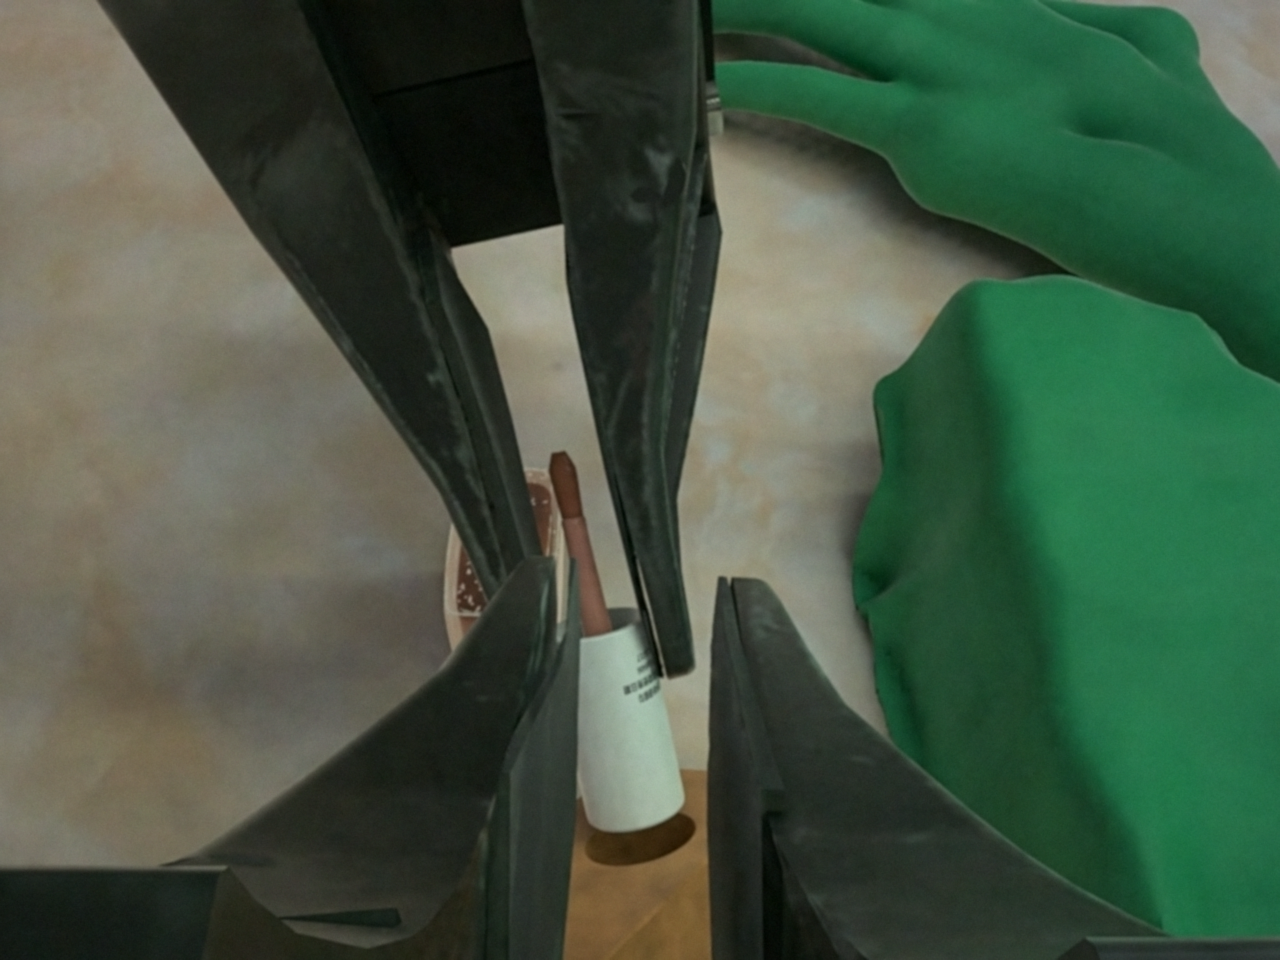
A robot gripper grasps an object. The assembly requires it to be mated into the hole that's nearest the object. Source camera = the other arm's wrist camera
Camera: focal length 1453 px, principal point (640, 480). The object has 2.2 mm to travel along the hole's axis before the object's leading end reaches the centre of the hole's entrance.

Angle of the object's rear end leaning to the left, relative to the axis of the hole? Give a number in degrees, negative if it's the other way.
-1
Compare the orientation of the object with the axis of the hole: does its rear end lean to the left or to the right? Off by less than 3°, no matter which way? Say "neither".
neither
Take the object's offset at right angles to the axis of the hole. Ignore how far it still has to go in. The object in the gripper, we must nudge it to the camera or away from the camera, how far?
To the camera, 5 mm.
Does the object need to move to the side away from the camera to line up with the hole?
No
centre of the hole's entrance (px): (640, 837)
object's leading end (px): (636, 811)
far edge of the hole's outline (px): (635, 814)
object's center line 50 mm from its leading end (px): (569, 504)
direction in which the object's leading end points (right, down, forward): [0.20, 0.96, 0.19]
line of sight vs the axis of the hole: 65°
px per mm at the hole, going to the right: 6.5
